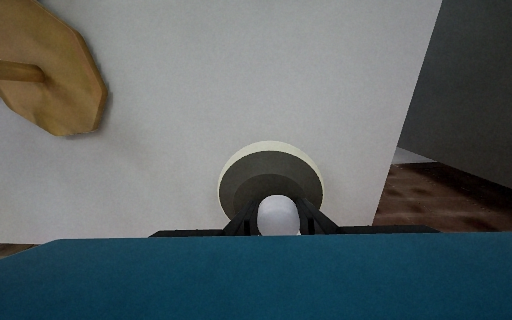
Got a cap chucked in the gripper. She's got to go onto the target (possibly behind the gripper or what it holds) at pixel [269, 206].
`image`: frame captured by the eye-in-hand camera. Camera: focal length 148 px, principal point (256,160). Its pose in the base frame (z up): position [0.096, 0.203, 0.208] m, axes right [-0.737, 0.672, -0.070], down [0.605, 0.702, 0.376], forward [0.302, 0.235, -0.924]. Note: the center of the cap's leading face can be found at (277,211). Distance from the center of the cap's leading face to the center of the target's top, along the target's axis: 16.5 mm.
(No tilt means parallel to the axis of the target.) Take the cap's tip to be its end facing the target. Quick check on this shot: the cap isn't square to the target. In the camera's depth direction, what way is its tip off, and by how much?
Away from the camera, 5°
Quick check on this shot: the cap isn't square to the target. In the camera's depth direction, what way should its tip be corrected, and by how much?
Toward the camera, 5°
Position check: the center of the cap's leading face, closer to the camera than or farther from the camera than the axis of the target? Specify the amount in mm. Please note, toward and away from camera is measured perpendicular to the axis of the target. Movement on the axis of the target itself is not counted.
8.7 mm closer
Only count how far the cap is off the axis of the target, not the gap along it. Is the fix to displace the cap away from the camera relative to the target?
Yes
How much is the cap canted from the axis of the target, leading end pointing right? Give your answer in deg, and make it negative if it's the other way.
0
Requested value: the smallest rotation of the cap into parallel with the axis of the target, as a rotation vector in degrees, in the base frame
[-4, 3, 0]
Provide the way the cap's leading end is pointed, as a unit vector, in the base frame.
[0.04, 0.07, -1.00]
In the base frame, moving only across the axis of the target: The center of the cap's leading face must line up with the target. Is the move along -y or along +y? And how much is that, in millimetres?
2.9 mm +y
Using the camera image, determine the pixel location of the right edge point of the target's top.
(308,205)
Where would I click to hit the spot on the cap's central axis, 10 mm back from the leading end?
(278,219)
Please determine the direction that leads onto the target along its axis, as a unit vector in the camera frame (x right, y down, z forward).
[0.07, -0.38, 0.92]
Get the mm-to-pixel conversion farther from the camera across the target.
0.9
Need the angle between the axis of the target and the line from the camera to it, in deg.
40
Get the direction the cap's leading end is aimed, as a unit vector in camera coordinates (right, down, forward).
[0.09, -0.30, 0.95]
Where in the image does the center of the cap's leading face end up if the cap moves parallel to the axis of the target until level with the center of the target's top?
(276,198)
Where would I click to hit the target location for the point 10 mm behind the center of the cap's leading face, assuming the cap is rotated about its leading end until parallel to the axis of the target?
(278,220)
